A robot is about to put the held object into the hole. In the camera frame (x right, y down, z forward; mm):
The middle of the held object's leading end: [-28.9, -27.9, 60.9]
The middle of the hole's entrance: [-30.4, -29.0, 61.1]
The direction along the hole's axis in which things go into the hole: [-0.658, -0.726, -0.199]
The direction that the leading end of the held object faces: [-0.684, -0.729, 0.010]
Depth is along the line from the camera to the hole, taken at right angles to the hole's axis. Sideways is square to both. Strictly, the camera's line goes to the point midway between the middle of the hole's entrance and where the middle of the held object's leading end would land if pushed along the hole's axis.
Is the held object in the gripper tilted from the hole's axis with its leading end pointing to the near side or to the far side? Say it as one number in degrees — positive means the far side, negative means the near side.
12
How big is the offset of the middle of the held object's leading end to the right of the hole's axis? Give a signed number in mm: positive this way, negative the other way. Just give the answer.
0
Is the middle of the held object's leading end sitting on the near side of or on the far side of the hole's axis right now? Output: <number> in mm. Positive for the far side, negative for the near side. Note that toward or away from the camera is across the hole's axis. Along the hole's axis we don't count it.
-1
